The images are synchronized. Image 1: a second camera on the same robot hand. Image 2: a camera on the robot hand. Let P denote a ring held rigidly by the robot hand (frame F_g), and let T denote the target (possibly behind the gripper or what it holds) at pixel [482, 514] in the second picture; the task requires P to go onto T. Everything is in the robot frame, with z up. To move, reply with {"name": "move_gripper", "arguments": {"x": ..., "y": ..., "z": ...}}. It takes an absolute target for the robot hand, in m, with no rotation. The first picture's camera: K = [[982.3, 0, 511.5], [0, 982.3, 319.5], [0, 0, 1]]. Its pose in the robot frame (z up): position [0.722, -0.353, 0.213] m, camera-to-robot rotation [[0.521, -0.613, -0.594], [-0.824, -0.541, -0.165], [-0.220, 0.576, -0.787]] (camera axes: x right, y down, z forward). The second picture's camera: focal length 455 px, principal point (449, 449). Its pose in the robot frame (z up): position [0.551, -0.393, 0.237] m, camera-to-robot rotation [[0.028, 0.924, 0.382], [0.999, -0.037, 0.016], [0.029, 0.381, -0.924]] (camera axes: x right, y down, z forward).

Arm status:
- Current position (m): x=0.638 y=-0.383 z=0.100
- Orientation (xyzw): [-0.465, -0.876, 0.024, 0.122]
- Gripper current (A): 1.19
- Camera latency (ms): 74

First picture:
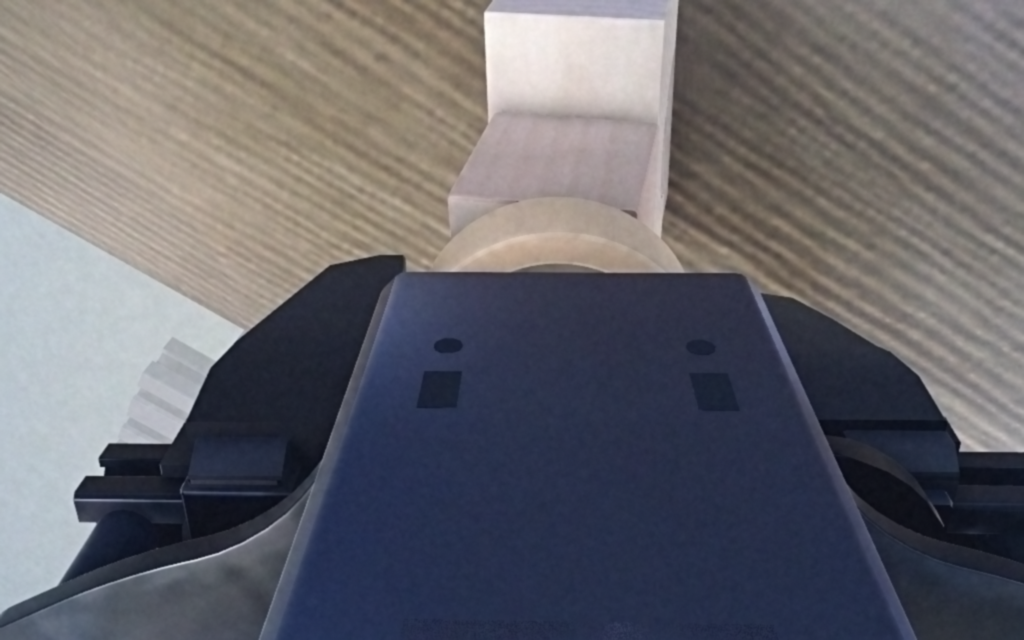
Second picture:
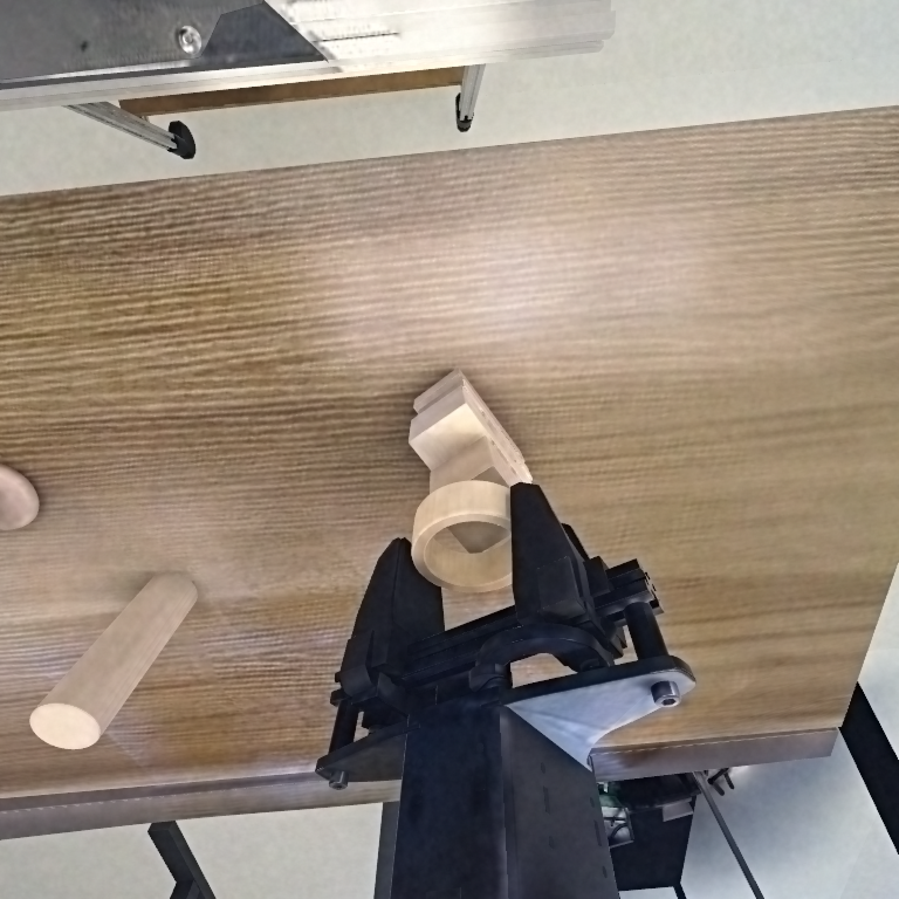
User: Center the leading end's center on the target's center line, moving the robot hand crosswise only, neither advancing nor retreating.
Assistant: {"name": "move_gripper", "arguments": {"x": 0.638, "y": -0.379, "z": 0.100}}
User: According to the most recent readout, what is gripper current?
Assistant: 1.19 A
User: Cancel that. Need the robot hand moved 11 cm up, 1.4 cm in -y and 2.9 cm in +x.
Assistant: {"name": "move_gripper", "arguments": {"x": 0.667, "y": -0.397, "z": 0.210}}
